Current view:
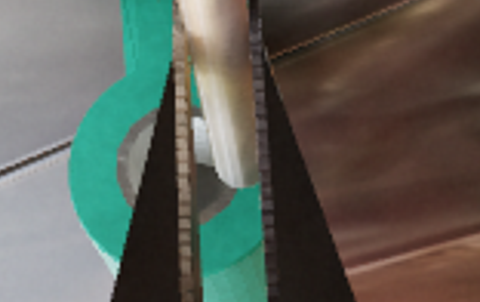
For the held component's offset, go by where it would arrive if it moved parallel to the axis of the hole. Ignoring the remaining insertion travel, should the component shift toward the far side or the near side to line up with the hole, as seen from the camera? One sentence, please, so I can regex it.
It should shift toward the far side.
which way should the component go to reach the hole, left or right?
left
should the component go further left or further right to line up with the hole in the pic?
further left
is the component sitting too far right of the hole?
yes
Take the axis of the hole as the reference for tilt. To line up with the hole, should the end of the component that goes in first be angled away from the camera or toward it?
away
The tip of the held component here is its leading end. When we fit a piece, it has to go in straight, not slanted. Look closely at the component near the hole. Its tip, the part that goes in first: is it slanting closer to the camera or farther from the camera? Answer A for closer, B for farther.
A
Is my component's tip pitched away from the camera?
No.
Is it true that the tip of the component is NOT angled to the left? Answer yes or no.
no
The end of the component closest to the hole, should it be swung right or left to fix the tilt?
It should be swung right.
